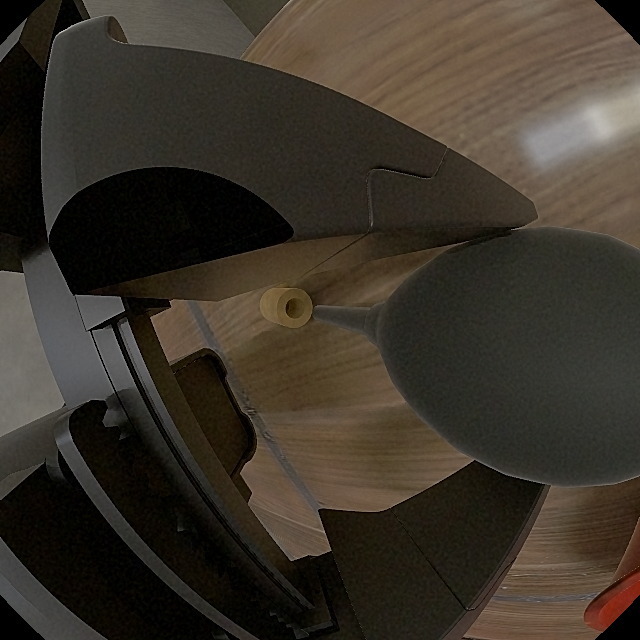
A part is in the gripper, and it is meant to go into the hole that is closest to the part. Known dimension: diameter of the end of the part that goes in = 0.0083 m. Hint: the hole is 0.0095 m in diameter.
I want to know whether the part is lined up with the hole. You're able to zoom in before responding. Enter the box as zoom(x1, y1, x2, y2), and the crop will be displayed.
zoom(260, 270, 370, 380)
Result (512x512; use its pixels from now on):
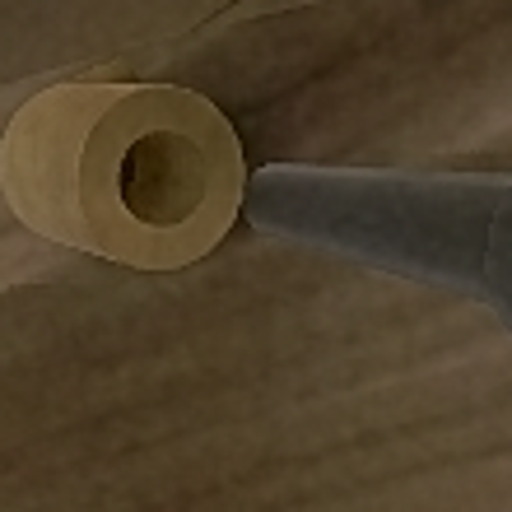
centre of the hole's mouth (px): [163, 178]
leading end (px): [267, 199]
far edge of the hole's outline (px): [206, 186]
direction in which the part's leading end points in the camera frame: [-0.55, -0.11, 0.83]
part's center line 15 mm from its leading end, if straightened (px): [354, 214]
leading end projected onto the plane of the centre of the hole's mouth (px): [212, 189]

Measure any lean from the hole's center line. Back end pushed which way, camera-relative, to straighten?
Toward the camera.

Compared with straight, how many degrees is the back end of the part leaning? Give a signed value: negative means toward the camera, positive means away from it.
+4°

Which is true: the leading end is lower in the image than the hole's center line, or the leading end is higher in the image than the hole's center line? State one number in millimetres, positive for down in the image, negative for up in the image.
0

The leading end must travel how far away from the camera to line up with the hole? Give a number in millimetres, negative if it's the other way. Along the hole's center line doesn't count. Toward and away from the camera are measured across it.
-5

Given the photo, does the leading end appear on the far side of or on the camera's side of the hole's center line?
far side
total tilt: 4°
